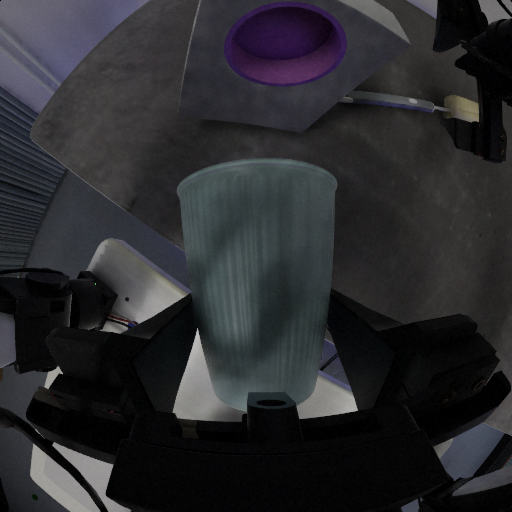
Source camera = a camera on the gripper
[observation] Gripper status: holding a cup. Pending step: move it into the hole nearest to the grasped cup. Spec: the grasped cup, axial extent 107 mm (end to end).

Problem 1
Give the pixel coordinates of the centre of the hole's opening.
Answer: (285, 50)
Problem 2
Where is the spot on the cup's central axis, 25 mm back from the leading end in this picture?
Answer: (258, 236)
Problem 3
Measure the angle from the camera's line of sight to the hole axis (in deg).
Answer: 42°
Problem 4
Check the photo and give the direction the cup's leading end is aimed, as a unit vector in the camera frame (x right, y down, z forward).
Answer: [-0.04, -1.00, 0.03]
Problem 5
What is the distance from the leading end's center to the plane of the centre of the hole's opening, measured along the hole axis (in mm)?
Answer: 118.1 mm
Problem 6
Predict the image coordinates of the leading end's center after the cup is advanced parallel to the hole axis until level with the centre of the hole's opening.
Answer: (249, 41)
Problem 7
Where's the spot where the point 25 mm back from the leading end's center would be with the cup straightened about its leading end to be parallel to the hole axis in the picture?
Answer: (258, 236)
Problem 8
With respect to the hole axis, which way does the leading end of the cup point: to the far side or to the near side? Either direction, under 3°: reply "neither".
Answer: neither
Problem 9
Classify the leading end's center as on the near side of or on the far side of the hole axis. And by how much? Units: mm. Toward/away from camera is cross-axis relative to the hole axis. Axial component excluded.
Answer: near side, 12.8 mm
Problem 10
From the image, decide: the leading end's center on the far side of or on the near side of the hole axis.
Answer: near side
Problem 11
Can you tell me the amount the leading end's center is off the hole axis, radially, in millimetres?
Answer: 28.8 mm
